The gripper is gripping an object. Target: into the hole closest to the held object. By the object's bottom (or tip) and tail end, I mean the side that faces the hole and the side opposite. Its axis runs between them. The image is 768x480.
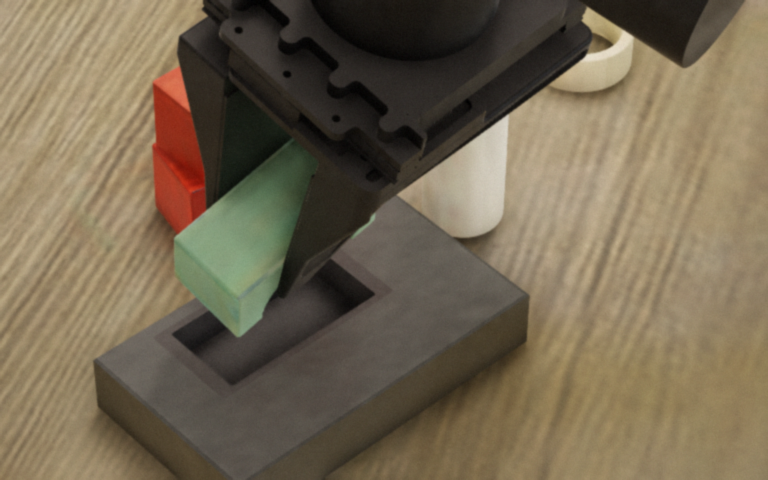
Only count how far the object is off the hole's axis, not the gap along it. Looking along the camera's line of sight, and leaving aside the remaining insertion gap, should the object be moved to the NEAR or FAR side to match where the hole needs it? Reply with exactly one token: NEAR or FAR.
NEAR
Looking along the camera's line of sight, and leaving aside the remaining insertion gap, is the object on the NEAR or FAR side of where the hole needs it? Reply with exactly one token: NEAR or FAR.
FAR
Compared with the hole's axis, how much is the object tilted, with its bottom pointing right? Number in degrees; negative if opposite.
-1
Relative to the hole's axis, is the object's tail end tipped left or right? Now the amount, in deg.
1 deg right
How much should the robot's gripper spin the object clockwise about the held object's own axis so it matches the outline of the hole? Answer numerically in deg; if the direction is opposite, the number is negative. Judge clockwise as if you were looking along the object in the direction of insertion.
3
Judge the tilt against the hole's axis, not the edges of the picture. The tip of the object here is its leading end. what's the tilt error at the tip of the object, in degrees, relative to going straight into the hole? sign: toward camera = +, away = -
-21°
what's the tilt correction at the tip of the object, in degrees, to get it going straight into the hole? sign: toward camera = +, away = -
+21°
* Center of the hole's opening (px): [274, 314]
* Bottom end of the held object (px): [275, 248]
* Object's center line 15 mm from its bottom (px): [275, 227]
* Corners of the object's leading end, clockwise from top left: [173, 276], [311, 159], [375, 219], [238, 339]
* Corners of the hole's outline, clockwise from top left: [170, 334], [314, 245], [376, 294], [231, 386]
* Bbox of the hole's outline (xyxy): [170, 245, 376, 386]
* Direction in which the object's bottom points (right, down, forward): [-0.05, 0.42, 0.90]
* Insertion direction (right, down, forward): [-0.01, 0.72, 0.69]
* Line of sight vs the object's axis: 25 deg
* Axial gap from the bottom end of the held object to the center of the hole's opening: 28.9 mm
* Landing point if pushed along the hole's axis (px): [277, 311]
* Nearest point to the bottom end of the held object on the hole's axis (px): [272, 250]
